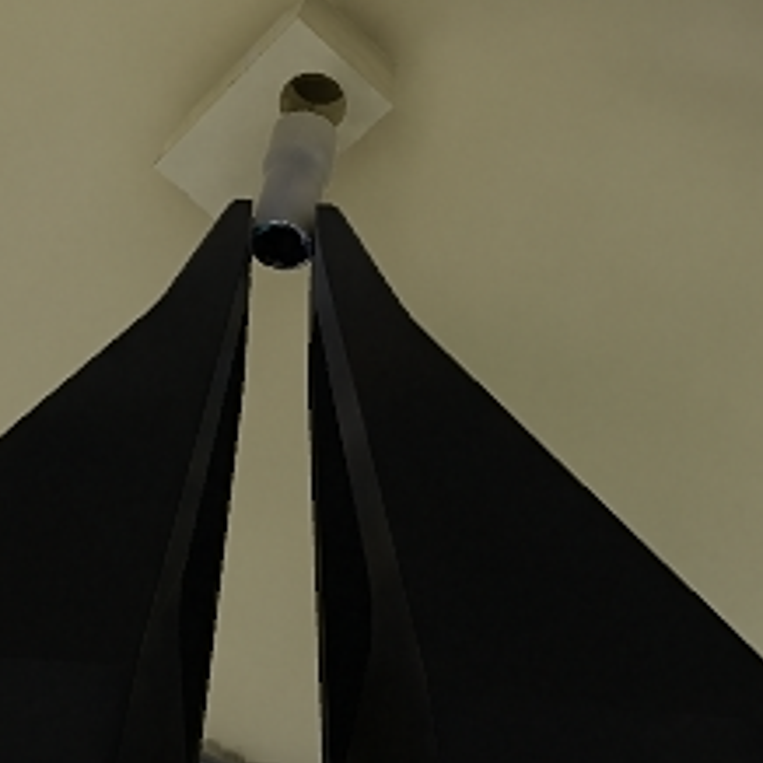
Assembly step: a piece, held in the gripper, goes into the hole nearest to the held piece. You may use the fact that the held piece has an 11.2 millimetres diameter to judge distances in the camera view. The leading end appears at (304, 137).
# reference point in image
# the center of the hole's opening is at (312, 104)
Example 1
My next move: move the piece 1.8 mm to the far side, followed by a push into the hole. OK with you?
No. That move goes the wrong way. Tilt the piece's rear end 14° to the near side, pivoting on its leading end. Shift the piece 1.8 mm to the near side. Then guide it straight in.
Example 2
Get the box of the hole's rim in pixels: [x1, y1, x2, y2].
[279, 72, 346, 134]
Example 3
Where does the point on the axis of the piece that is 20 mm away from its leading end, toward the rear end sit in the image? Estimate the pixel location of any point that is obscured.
(285, 223)
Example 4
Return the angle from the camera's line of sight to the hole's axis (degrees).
22°
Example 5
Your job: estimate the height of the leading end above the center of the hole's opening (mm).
10.4 mm
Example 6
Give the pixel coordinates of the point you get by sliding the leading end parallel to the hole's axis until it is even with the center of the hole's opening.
(311, 113)
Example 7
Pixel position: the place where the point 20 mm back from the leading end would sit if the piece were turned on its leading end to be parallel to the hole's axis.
(289, 195)
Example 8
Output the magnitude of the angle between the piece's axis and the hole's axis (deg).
14°
